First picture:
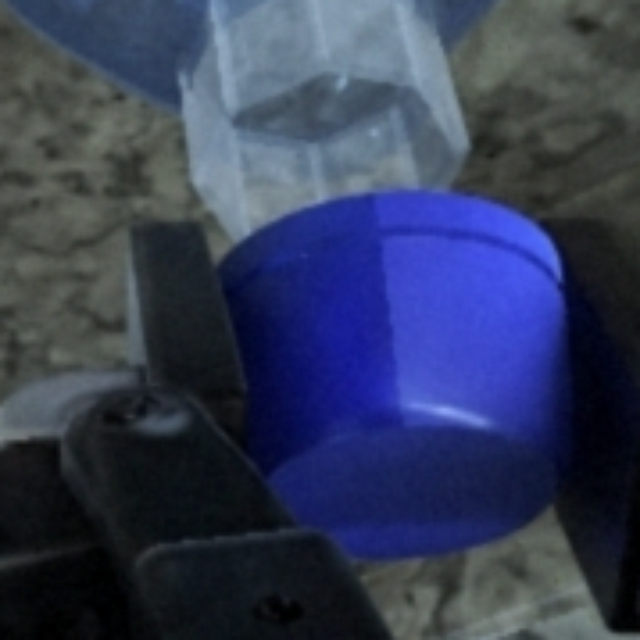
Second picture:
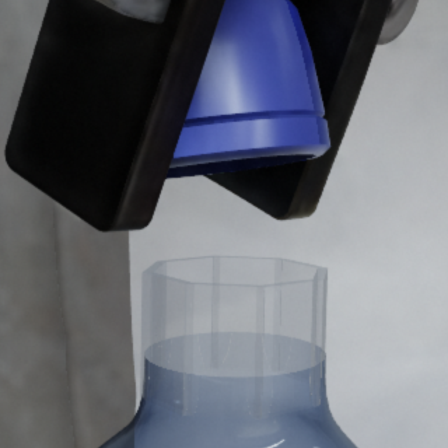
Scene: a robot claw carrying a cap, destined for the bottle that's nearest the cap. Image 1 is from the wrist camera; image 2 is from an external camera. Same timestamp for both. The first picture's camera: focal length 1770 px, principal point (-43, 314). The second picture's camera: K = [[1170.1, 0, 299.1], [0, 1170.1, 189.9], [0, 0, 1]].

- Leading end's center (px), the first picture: (377, 285)
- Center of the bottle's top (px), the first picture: (330, 166)
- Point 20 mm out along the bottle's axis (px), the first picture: (359, 317)
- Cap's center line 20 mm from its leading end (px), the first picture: (402, 481)
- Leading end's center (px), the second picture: (215, 168)
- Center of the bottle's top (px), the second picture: (237, 270)
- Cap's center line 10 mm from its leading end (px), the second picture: (206, 95)
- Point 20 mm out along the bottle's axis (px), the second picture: (241, 124)
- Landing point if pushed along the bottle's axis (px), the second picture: (213, 270)
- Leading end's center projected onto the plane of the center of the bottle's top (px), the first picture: (355, 182)
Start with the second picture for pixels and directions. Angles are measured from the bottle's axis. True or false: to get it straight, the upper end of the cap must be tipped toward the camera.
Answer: True
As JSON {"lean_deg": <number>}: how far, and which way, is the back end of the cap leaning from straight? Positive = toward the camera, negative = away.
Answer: {"lean_deg": -7.6}
